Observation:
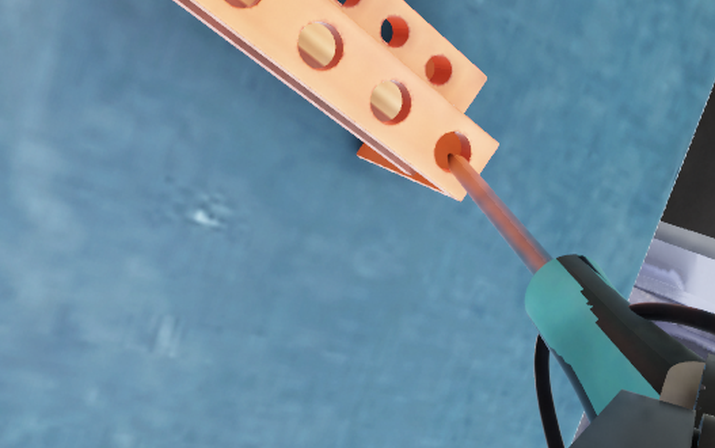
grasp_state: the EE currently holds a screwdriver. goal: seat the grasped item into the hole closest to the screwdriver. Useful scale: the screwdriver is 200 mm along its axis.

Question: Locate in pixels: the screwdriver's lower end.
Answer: [450, 156]
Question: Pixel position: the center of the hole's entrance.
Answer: [453, 152]
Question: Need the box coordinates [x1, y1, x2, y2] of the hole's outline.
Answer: [435, 131, 471, 172]
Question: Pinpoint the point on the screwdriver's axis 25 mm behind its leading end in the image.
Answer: [472, 183]
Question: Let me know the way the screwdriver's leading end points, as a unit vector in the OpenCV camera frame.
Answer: [-0.31, -0.45, 0.84]
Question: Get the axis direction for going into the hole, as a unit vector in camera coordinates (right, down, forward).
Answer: [-0.48, -0.28, 0.83]
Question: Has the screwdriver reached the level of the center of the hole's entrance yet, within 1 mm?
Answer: yes
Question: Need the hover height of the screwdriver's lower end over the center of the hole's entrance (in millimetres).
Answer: 0.8
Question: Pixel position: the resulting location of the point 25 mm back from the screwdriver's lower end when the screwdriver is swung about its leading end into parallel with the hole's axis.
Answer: [487, 168]
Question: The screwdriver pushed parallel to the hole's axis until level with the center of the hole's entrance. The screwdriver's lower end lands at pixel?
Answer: [449, 155]
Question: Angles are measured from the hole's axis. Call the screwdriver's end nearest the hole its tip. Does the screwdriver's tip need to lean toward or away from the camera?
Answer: It needs to lean toward the camera.
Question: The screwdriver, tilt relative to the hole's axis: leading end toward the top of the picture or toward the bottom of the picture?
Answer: up
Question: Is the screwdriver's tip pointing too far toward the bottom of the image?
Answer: No
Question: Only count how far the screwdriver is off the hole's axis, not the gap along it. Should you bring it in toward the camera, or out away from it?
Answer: Out away from it
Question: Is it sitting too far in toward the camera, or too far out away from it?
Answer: Too far in toward the camera
